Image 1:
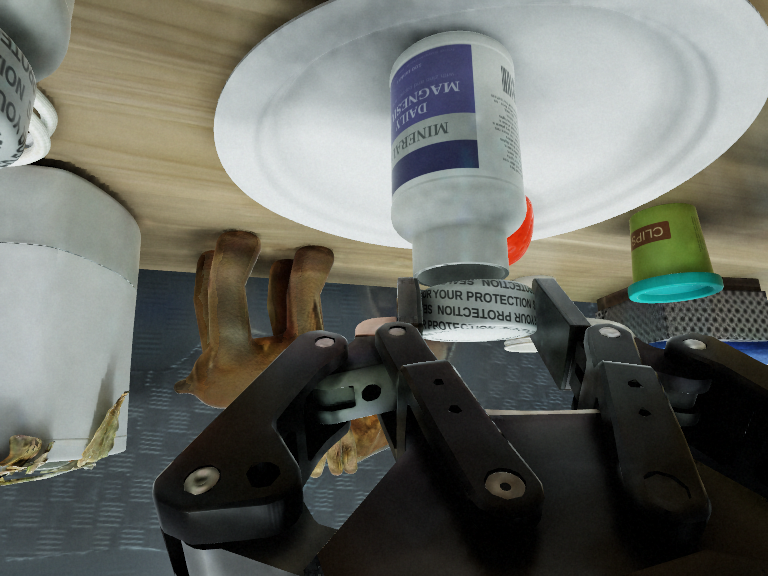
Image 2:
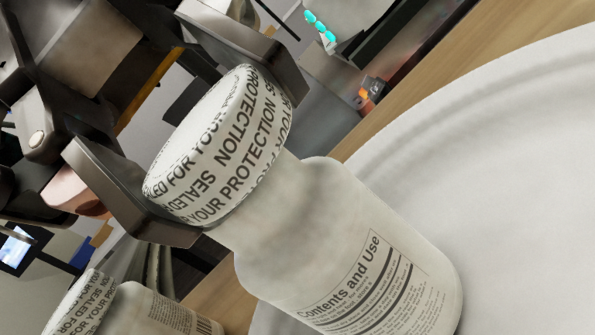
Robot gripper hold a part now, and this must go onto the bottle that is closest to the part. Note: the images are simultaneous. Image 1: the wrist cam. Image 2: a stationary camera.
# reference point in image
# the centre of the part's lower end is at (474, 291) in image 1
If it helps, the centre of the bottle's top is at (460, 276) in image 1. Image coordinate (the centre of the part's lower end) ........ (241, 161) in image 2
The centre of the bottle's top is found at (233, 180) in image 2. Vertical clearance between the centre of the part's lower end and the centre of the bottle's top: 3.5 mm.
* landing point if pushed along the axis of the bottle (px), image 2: (251, 169)

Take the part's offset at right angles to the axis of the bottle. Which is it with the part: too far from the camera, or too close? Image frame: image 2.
Too close to the camera, 6.8 mm.
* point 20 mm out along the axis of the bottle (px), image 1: (463, 335)
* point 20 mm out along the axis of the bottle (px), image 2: (172, 136)

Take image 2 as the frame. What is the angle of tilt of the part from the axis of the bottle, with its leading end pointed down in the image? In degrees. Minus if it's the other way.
0.4
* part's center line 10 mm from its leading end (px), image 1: (475, 320)
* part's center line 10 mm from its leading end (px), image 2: (210, 137)
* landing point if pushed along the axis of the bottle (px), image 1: (473, 281)

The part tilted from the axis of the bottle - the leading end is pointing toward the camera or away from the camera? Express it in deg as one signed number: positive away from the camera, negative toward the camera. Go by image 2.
1.6

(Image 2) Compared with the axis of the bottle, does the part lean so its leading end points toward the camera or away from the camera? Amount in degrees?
1.6° away

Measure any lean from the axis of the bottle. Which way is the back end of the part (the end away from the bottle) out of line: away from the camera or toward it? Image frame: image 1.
Away from the camera

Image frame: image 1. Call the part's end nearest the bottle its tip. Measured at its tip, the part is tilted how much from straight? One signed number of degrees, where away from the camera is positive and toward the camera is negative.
-1.6°
